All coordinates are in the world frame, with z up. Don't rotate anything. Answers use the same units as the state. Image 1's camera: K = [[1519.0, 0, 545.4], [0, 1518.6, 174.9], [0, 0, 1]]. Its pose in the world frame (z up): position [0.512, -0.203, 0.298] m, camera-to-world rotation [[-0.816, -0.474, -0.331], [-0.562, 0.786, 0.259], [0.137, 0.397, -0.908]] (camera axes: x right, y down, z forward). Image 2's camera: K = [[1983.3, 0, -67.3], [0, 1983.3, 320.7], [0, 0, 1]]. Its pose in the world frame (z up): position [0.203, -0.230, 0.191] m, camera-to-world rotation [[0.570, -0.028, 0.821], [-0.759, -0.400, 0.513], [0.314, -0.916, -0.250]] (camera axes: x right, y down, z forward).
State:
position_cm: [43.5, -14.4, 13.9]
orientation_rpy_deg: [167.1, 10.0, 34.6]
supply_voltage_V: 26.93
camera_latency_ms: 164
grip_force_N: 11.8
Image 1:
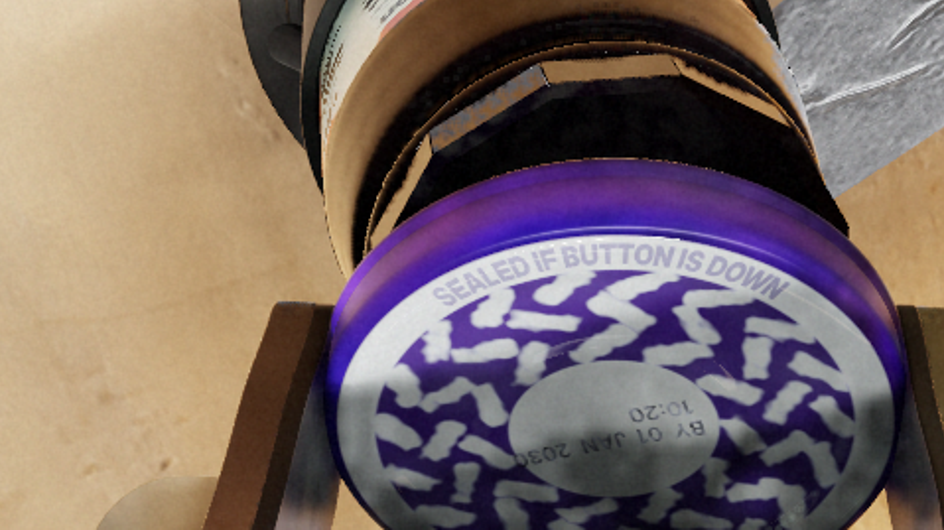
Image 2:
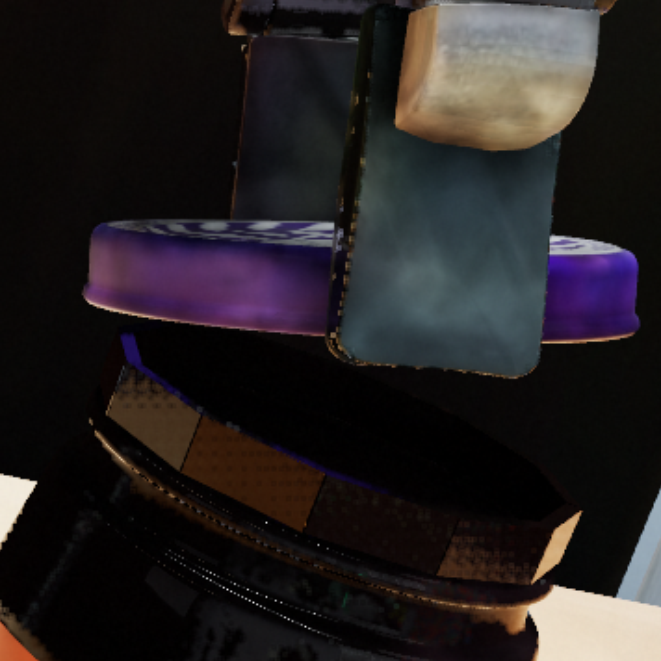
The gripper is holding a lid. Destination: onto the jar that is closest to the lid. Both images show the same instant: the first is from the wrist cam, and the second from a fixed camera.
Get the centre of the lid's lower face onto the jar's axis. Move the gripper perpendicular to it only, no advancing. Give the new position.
[43.5, -14.8, 13.9]

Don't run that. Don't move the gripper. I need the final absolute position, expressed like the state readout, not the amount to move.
[43.5, -14.4, 13.9]

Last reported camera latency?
164 ms
